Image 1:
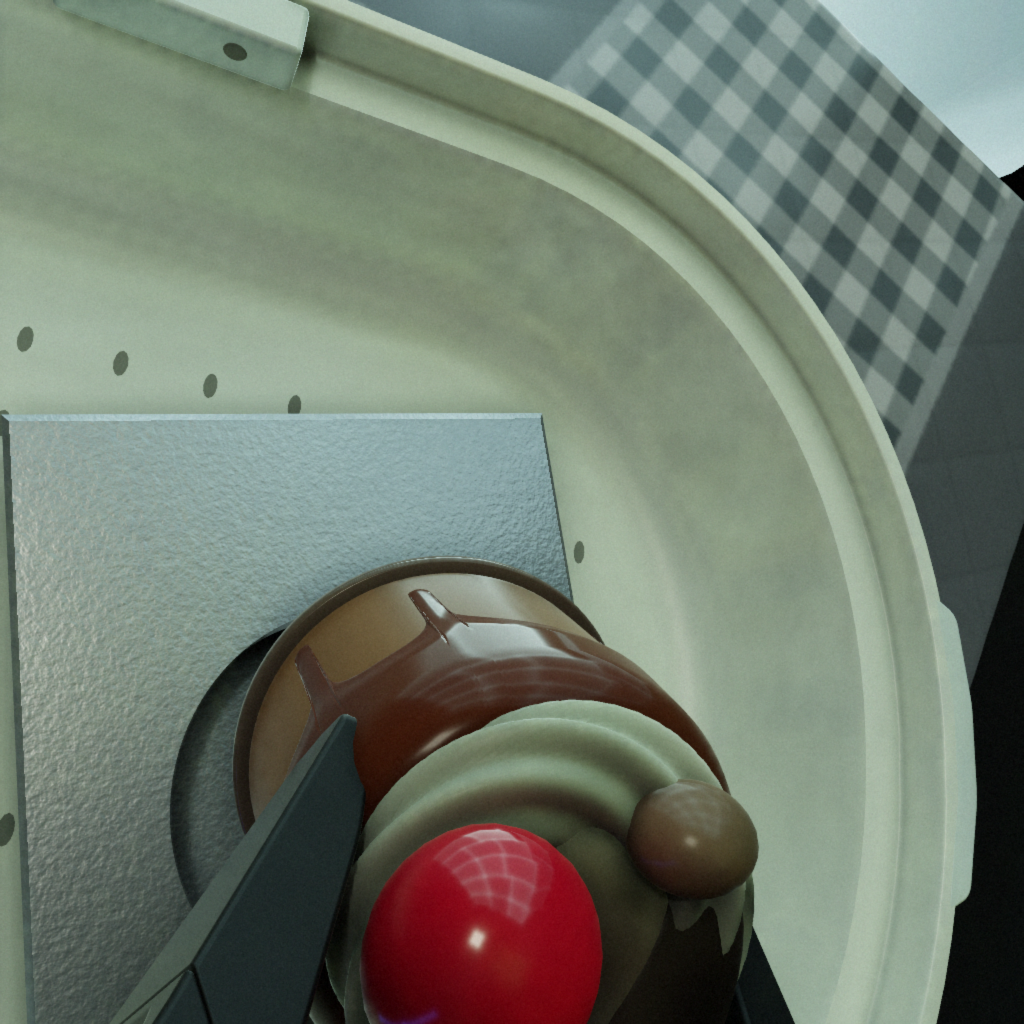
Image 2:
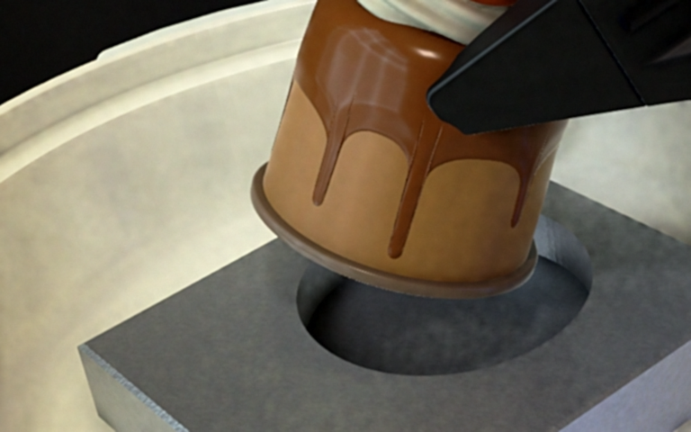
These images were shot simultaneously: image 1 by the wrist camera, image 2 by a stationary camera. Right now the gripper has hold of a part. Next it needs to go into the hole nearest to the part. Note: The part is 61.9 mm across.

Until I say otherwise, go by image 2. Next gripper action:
Swing the part's rear end 22° left and 7° towards the camera, pivoting on its leading end. Shift the part 8.9 mm right and 2.3 mm towards the camera. Then guide it straight in.
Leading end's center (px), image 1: (437, 747)
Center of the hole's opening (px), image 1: (373, 794)
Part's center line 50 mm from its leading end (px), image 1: (545, 908)
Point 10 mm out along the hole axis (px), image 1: (391, 794)
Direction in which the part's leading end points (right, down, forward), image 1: [-0.31, -0.13, 0.94]
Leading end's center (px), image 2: (392, 227)
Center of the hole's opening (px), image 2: (442, 281)
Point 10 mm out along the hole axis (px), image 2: (437, 242)
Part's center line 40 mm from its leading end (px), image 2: (442, 52)
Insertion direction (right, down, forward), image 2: [0.15, 0.83, 0.53]
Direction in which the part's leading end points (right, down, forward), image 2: [-0.24, 0.88, 0.41]
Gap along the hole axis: 14.1 mm
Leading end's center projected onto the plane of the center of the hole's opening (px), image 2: (400, 280)
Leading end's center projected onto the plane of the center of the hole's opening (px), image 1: (409, 751)
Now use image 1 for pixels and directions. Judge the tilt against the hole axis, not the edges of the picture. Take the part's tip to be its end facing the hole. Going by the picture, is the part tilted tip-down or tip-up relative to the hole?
tip-up
